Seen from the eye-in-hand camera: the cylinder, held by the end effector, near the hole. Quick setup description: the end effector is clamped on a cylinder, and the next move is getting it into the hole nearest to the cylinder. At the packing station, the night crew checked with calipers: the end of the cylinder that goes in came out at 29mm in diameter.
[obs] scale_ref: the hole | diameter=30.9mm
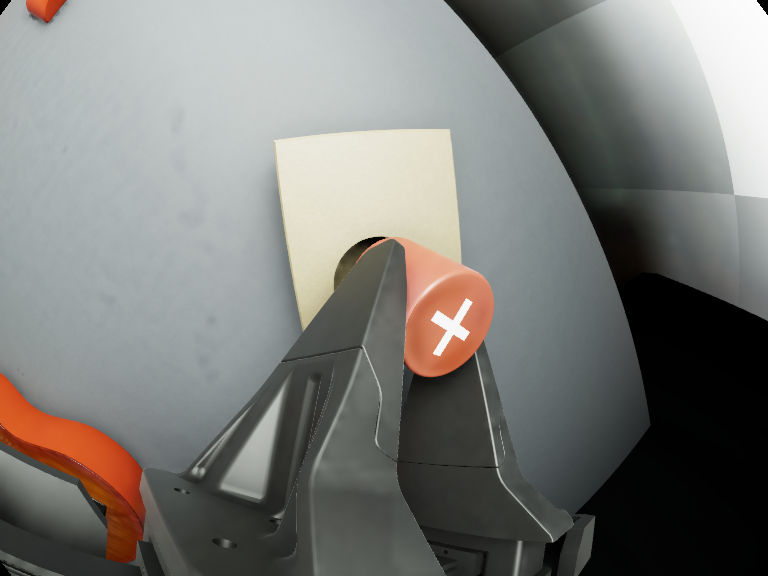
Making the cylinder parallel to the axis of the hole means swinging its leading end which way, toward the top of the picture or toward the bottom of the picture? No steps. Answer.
Down

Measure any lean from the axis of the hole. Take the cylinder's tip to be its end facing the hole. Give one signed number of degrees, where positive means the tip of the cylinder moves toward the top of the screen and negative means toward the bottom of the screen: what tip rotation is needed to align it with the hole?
-9

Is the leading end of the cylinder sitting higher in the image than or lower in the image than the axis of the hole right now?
Higher

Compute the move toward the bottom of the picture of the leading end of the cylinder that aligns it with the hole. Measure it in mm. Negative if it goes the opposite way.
+1.8

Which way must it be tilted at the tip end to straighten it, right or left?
right

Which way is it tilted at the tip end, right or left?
left
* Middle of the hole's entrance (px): [380, 283]
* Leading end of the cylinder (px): [389, 281]
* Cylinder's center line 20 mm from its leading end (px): [426, 306]
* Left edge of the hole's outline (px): [333, 286]
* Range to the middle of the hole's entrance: 10.7 cm
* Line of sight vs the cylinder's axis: 37°
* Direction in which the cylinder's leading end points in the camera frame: [-0.48, -0.36, 0.80]
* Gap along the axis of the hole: 5.3 mm
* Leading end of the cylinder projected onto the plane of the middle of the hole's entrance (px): [384, 277]
